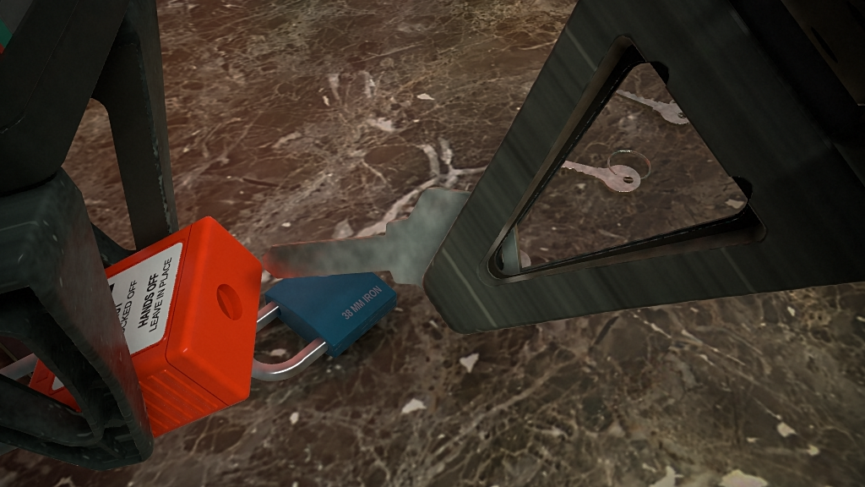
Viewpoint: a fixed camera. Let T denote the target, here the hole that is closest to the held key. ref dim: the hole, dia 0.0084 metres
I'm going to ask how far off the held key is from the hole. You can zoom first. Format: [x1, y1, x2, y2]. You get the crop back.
[170, 170, 370, 370]
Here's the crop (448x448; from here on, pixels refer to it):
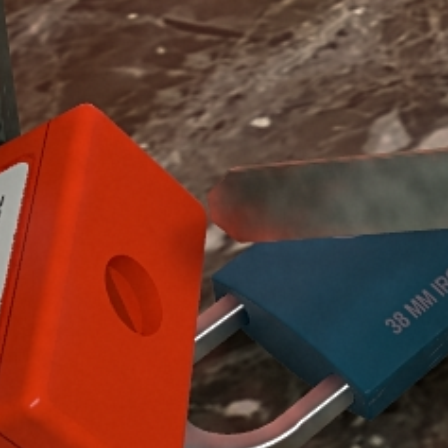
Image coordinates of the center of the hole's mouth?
(133, 295)
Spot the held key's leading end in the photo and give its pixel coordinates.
(213, 207)
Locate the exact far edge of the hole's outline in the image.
(154, 284)
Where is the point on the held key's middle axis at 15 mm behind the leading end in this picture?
(353, 195)
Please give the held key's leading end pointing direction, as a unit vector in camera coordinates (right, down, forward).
[-0.94, 0.08, 0.34]
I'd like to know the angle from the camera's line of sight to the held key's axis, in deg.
59
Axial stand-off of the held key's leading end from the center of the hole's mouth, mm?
9.8 mm
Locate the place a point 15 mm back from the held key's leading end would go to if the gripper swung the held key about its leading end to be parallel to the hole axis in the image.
(343, 144)
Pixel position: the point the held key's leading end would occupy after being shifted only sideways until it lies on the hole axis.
(216, 255)
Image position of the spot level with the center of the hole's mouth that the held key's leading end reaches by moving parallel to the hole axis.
(132, 246)
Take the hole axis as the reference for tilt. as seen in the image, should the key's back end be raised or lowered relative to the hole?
it should be raised.
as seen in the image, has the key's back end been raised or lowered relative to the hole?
it's been lowered.
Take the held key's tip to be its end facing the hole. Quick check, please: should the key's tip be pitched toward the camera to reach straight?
Yes
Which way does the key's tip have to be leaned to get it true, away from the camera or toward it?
Toward
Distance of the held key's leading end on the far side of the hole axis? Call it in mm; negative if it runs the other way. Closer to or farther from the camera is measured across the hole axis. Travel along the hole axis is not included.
3.6
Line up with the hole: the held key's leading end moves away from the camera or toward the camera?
Toward
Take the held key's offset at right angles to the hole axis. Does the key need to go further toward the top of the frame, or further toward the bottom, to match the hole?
Further toward the bottom
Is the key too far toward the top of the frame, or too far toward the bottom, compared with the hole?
Too far toward the top
